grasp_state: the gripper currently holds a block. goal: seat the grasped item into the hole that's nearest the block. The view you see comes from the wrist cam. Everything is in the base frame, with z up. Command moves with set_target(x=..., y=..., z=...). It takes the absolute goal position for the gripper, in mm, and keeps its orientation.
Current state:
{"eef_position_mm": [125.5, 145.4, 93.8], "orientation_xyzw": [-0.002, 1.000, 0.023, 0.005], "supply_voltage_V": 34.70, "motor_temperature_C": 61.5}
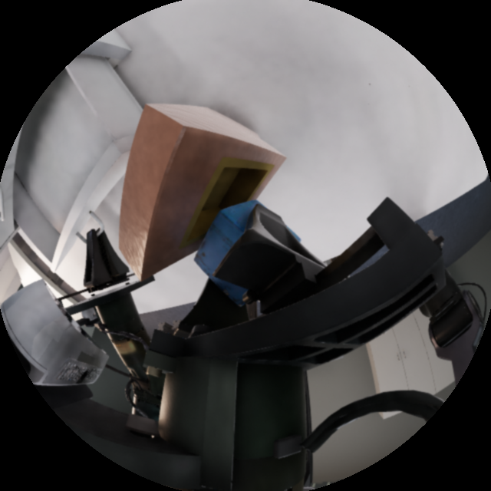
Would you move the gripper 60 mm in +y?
set_target(x=125.5, y=205.4, z=93.8)
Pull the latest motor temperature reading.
61.5 C
